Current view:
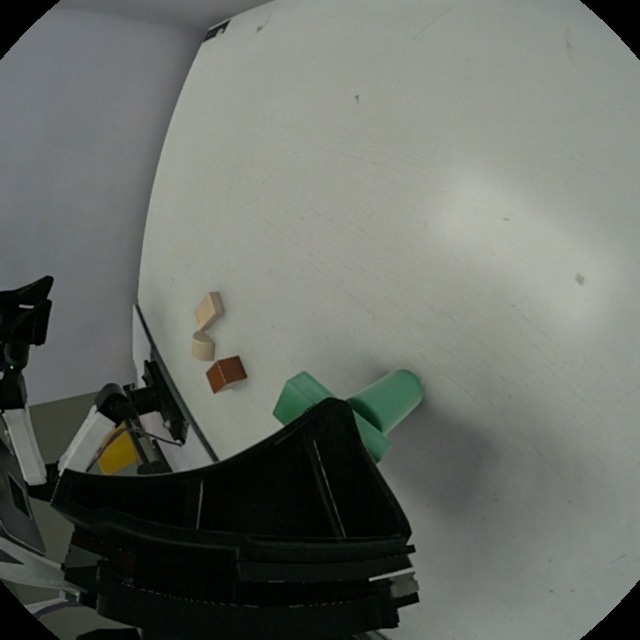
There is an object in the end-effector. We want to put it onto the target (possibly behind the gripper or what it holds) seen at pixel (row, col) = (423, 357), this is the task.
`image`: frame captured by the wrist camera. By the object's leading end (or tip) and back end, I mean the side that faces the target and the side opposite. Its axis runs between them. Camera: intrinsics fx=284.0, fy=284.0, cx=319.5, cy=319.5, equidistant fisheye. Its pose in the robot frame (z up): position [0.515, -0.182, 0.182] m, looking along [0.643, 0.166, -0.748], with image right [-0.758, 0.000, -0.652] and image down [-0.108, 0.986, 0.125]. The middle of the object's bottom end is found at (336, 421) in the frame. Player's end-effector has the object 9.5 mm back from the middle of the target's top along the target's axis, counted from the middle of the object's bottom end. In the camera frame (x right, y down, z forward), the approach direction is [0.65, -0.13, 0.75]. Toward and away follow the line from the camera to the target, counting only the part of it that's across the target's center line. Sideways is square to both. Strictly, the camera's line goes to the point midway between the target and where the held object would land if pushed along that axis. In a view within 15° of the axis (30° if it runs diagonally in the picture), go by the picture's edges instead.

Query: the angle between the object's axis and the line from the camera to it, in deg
46

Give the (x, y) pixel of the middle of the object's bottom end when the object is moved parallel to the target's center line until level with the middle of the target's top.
(346, 414)

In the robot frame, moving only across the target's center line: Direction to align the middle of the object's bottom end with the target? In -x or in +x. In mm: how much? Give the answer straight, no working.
7.7 mm -x

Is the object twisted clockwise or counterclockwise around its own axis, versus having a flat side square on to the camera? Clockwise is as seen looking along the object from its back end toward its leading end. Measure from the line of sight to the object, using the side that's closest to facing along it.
counterclockwise

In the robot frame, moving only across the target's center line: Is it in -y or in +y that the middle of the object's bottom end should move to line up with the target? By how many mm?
2.8 mm +y

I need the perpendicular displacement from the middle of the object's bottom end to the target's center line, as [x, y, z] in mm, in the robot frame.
[-7.7, 2.8, 0.0]

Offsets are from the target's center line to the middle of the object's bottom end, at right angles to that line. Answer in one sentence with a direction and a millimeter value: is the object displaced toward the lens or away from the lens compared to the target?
It is displaced 3.4 mm away from the lens.

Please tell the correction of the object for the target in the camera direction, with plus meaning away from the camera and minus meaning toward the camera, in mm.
-3.4 mm

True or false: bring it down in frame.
True

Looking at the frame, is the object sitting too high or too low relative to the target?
Too high

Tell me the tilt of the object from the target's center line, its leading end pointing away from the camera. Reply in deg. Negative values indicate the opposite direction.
0

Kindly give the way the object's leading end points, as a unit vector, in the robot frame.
[0.10, -0.10, -0.99]

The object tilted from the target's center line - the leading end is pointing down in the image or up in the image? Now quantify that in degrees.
8° up

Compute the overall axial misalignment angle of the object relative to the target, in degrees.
8
